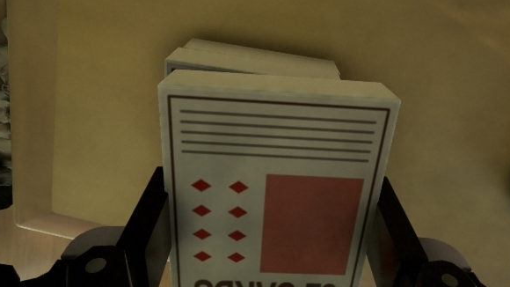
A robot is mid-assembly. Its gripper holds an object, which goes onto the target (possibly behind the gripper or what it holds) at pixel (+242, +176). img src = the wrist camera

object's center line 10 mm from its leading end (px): (270, 213)
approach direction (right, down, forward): [0.00, -0.46, 0.89]
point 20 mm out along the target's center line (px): (237, 208)
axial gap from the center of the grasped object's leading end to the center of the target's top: 17.5 mm
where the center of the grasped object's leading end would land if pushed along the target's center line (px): (271, 169)
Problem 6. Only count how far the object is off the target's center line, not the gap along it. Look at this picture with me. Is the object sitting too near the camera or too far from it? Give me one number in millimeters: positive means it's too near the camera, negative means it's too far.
+4.9 mm
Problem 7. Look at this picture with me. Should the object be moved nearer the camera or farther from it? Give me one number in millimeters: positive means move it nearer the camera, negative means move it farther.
-4.9 mm
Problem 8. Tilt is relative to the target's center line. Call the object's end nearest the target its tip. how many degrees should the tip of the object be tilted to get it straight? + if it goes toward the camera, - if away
+5°
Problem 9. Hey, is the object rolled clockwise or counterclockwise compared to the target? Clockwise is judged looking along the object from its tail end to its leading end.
counterclockwise
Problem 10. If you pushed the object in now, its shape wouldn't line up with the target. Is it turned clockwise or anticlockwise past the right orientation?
It's turned anticlockwise past it.
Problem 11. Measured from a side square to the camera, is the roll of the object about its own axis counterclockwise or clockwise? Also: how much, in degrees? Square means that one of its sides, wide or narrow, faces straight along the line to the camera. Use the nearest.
4° clockwise
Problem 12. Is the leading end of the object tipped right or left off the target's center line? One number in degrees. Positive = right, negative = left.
-1
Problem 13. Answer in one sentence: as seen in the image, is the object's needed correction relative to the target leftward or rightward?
Its needed correction is leftward.
